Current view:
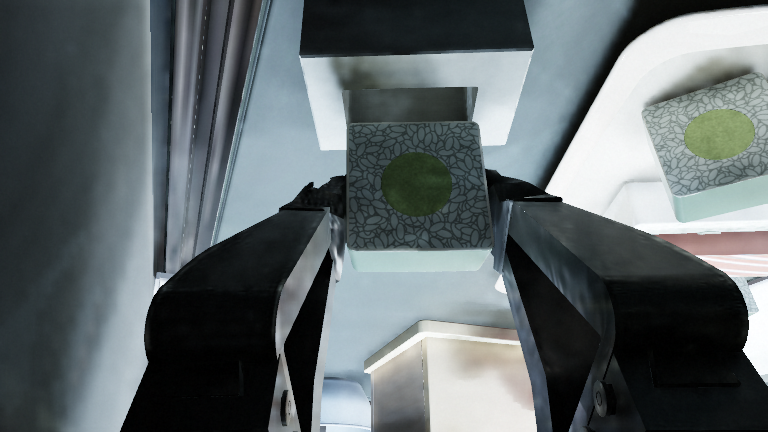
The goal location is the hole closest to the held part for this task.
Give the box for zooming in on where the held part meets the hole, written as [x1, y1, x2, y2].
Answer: [270, 10, 580, 320]
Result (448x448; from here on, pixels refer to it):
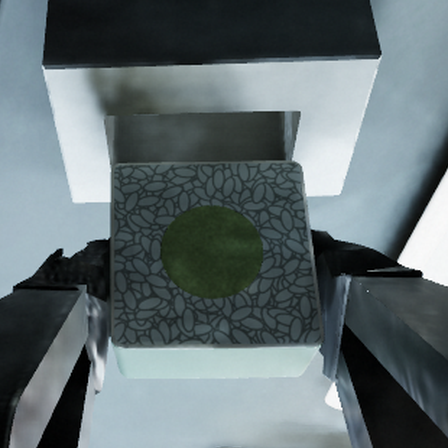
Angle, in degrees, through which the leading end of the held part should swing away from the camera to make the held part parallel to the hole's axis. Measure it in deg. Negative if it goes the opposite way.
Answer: 9
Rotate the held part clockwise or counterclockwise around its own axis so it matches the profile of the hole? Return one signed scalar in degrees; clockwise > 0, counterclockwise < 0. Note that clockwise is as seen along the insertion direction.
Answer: -1
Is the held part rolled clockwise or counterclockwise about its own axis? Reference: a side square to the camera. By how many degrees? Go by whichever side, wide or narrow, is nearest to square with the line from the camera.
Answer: 3° clockwise
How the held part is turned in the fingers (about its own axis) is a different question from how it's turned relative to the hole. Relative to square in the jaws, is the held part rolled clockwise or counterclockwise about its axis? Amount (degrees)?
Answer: 0°
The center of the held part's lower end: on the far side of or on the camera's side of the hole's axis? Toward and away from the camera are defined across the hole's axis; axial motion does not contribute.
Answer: Far side
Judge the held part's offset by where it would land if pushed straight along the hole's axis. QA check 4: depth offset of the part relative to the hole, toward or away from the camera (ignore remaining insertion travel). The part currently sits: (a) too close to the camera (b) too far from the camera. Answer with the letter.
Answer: b
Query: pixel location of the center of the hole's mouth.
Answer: (201, 151)
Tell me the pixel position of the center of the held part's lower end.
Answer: (204, 185)
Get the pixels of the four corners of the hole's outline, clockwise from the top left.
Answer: (103, 115), (301, 109), (287, 182), (113, 187)
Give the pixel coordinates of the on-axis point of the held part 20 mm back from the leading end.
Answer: (207, 277)
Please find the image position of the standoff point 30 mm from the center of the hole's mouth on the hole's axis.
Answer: (207, 276)
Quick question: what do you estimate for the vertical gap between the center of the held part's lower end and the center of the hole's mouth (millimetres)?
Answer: 7.6
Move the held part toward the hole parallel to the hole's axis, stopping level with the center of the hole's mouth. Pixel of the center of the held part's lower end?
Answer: (202, 156)
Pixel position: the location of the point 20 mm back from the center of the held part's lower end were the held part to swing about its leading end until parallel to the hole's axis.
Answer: (208, 270)
